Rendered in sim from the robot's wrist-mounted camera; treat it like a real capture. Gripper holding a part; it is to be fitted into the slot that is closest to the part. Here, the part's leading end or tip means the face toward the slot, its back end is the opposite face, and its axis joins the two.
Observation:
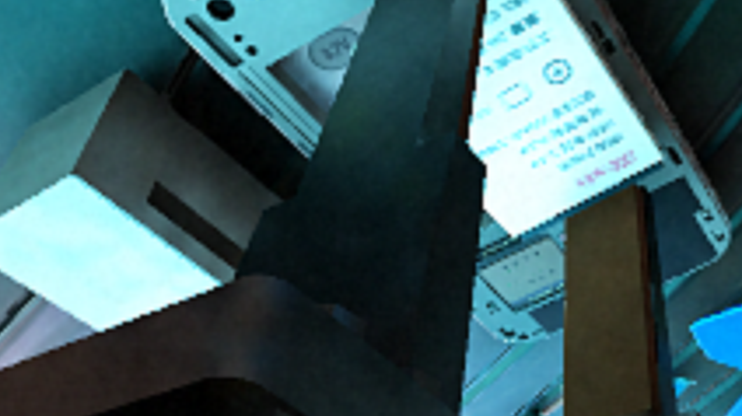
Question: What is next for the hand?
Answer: Move the part 4.7 mm toward the bottom of the picture and 5.8 mm toward the viewer. Then push it straight in.

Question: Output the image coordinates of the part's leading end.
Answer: (441, 154)

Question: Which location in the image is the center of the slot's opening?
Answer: (262, 277)

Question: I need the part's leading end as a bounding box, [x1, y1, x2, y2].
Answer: [349, 46, 517, 244]

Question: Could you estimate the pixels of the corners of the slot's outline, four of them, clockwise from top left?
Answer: (155, 179), (353, 336), (351, 359), (146, 202)

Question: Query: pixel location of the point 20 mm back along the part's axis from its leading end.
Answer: (538, 100)

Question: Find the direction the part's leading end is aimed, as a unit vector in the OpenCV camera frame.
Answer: [-0.86, 0.47, 0.21]

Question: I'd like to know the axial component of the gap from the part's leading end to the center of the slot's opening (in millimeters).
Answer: 39.2

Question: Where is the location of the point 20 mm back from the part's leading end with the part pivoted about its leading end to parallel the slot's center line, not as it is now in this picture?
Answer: (539, 102)

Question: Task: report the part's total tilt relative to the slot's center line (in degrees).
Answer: 2
